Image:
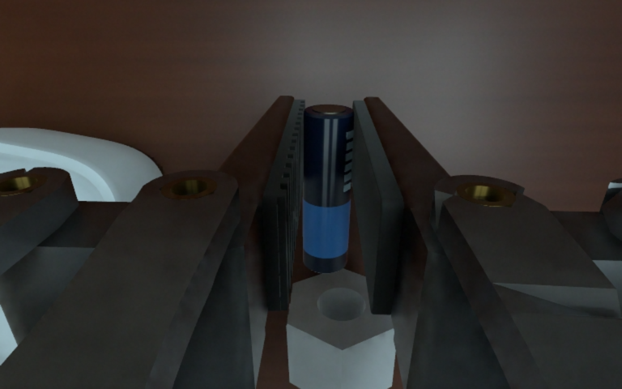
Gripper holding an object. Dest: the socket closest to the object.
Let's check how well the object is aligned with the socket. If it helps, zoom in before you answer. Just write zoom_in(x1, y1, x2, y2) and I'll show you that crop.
zoom_in(150, 70, 450, 370)
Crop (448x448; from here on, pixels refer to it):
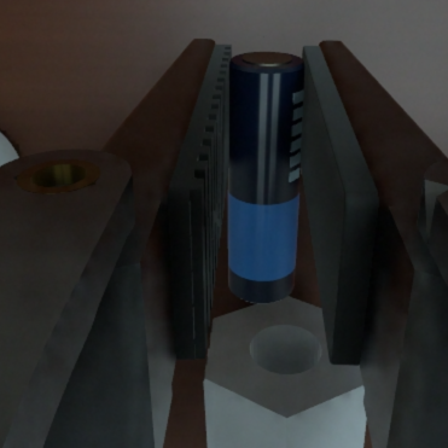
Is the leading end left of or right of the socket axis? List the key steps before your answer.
Leading end at (260, 290), socket at (285, 348)
Gap along the axis ≈ 10.4 mm
Pushed straight in, it lands at (261, 329)
Its miss has a component of 24.7 px left
Scale that way ≈ 4.61 px/mm
Offset = 24.7 / 4.61 = 5.4 mm
=> left
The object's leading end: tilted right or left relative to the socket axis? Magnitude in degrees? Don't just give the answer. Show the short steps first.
Leading end at (260, 290)
50 mm back along its center line: (267, 58)
If it were straight, that would be at (260, 59)
The difference has a component of 6.8 px right
At about 5.65 px/mm, that's 6.8 / 5.65 = 1.2 mm
Its rear end leans asin(1.2 / 50) = 1° that way, so its leading end points left
=> 1° left
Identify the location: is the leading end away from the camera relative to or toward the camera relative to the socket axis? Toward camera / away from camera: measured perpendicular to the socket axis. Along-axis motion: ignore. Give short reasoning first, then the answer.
Leading end at (260, 290), socket at (285, 348)
Gap along the axis ≈ 10.4 mm
Pushed straight in, it lands at (261, 329)
Its miss has a component of 18.4 px away from the camera
Scale that way ≈ 3.11 px/mm
Offset = 18.4 / 3.11 = 5.9 mm
=> away
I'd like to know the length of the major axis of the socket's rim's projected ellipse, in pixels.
72
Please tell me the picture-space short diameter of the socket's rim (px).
49
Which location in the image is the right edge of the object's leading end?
(291, 292)
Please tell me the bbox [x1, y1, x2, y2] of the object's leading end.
[230, 273, 291, 309]
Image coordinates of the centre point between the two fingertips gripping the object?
(265, 100)
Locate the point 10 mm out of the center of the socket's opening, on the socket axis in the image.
(286, 310)
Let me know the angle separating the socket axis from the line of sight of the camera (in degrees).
48
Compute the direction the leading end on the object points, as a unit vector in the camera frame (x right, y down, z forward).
[-0.01, 0.90, 0.43]
